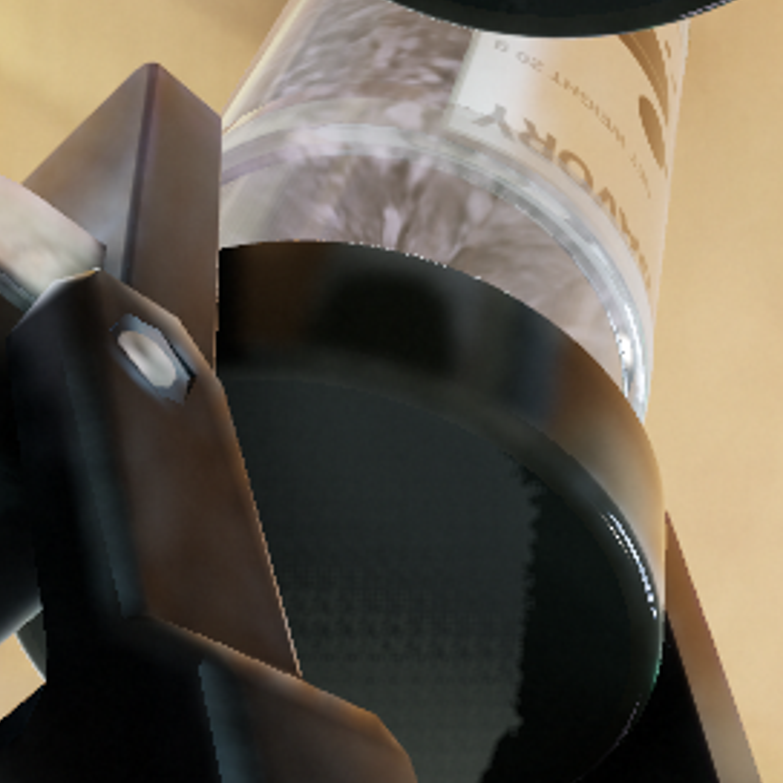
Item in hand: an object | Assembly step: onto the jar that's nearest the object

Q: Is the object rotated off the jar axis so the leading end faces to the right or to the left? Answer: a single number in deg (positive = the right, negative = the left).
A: -4
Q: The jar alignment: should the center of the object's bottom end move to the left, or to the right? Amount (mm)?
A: left, 0.8 mm
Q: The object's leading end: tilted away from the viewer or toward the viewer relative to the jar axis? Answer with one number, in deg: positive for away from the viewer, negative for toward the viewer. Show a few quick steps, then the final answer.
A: If it were straight, the object would be seen about 41° from end-on
It's seen about 44° from end-on
Its rear end leans 44 - 41 = 3° away from the viewer, so its leading end points toward the viewer
=> -3
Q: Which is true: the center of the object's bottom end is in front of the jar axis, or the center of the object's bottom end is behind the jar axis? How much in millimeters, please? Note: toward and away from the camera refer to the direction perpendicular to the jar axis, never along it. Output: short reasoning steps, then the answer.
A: Leading end at [340, 496], jar at [372, 371]
Gap along the axis ≈ 18.0 mm
Pushed straight on, it lands at [389, 354]
Its miss has a component of 22.1 px toward the viewer
Scale that way ≈ 9.93 px/mm
Offset = 22.1 / 9.93 = 2.2 mm
=> in front, 2.2 mm
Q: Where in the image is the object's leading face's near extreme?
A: [426, 255]
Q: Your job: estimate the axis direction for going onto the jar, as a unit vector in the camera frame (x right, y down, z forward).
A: [0.27, -0.49, 0.83]
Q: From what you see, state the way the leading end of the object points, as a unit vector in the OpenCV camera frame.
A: [0.21, -0.55, 0.81]
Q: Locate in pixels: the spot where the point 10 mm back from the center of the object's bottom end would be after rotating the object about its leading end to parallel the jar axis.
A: [308, 590]
